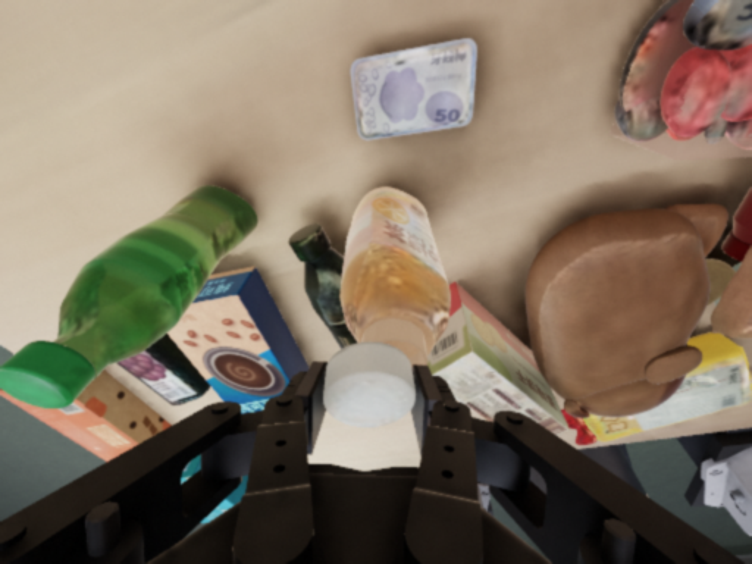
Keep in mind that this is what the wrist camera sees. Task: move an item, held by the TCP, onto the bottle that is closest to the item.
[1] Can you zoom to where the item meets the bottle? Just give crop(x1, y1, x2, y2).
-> crop(260, 270, 460, 470)
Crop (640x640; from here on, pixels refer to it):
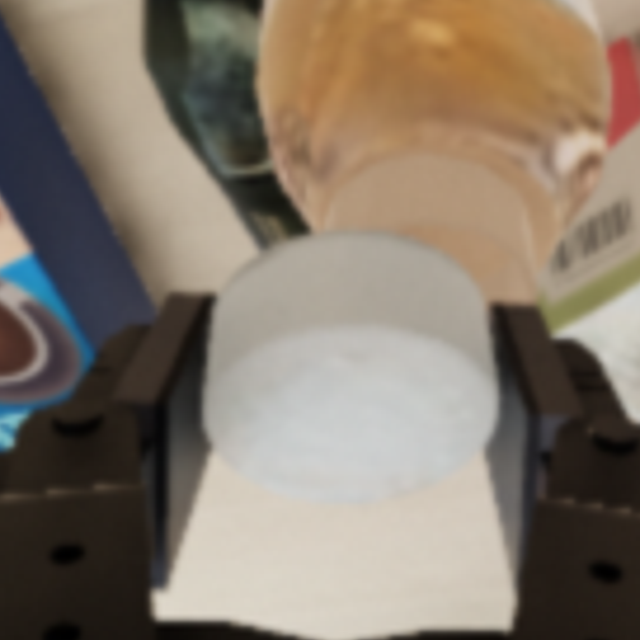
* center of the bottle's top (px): [427, 296]
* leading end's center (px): [348, 321]
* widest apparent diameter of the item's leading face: 273 px
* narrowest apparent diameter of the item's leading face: 178 px
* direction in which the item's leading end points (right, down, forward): [-0.04, -0.59, 0.81]
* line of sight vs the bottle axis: 49°
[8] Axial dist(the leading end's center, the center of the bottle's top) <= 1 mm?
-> no
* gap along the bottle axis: 8.7 mm
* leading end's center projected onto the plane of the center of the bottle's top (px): [352, 275]
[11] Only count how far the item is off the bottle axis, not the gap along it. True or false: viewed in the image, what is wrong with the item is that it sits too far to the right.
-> False
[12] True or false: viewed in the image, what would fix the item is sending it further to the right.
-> True
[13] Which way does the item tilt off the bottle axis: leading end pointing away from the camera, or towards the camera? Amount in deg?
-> towards, 1°
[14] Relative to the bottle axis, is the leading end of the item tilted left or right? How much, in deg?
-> left, 5°
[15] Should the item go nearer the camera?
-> No
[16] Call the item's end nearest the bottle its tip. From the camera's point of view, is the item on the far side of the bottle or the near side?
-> The near side
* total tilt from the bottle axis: 5°
